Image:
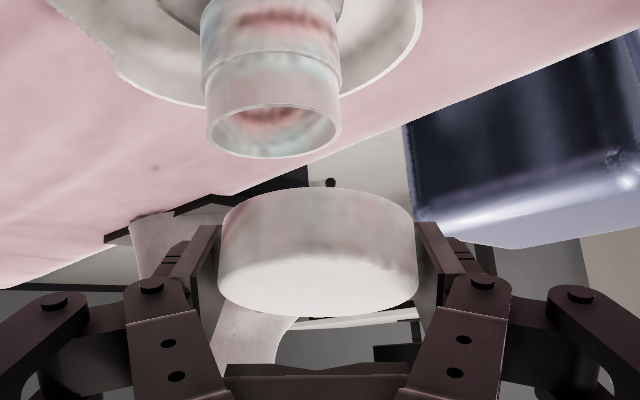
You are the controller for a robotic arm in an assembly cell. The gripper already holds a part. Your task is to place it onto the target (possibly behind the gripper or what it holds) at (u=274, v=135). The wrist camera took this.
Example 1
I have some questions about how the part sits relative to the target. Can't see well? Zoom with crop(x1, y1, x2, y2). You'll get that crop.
crop(140, 10, 520, 390)
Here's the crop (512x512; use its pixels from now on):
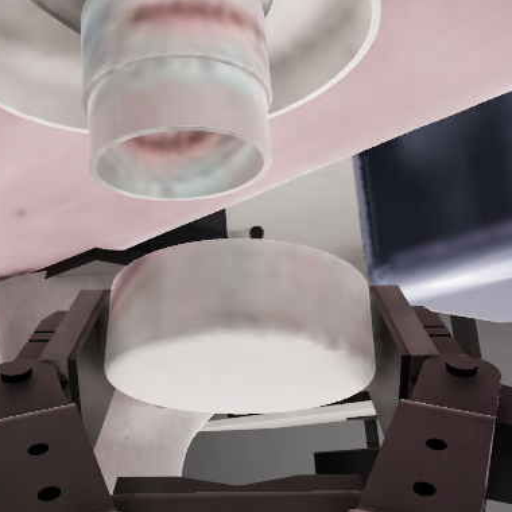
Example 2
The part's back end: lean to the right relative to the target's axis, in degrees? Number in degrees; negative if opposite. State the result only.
-5
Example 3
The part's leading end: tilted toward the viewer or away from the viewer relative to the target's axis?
away
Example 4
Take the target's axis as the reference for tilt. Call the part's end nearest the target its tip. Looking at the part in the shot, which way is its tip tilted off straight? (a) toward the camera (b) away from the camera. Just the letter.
b
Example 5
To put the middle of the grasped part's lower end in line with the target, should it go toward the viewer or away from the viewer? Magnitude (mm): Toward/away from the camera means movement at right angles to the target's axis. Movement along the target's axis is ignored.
13 mm away
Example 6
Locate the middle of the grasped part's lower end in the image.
[240, 297]
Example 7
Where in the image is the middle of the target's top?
[181, 168]
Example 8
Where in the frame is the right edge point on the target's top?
[272, 163]
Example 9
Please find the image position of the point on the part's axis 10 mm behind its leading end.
[240, 340]
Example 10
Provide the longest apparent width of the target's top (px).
181
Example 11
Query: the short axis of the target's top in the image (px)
73
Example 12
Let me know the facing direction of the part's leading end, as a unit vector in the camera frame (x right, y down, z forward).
[0.00, -0.89, 0.45]
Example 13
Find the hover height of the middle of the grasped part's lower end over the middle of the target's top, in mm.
37
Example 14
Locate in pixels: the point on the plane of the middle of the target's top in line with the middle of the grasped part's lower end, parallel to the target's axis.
[228, 143]
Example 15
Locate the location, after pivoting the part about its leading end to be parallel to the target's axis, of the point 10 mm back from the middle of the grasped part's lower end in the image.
[243, 342]
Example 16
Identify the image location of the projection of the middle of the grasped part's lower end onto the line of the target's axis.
[189, 312]
